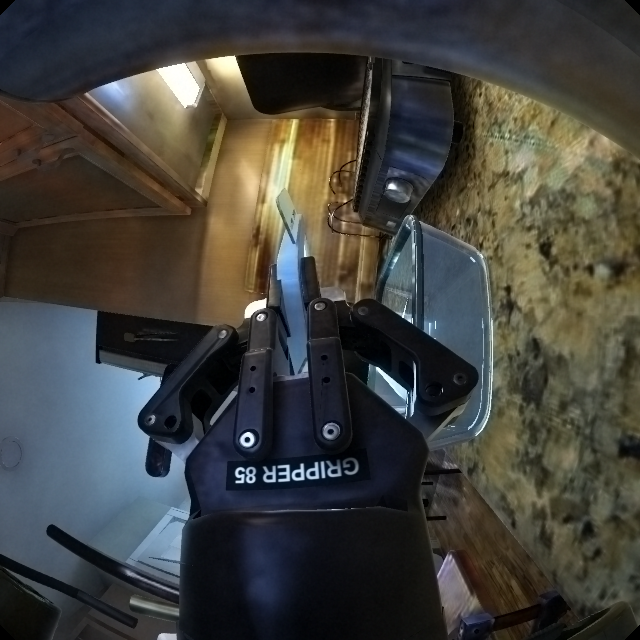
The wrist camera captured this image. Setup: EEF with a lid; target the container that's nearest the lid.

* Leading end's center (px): (317, 327)
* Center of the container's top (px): (384, 344)
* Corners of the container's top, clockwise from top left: (411, 195), (400, 471), (361, 436), (374, 285)
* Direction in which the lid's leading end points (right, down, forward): [0.99, -0.14, -0.04]
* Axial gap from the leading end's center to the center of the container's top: 55 mm
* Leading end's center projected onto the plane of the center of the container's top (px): (382, 334)

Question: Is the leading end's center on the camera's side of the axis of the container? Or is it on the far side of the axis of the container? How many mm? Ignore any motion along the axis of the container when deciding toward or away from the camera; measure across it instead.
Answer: Unclear from this view: somewhere between 1 mm to the far side and 20 mm to the far side. I'd look again from closer, or from another side.

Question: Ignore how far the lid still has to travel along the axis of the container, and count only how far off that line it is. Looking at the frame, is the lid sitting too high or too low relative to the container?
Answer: Too high

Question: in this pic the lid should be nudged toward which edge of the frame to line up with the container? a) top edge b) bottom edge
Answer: b

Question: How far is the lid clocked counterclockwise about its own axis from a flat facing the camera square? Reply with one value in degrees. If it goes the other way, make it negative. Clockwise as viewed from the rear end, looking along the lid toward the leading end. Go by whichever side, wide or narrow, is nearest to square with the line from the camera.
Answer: -32

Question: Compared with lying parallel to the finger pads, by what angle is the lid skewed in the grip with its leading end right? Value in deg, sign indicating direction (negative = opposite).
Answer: 88
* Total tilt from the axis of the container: 14°
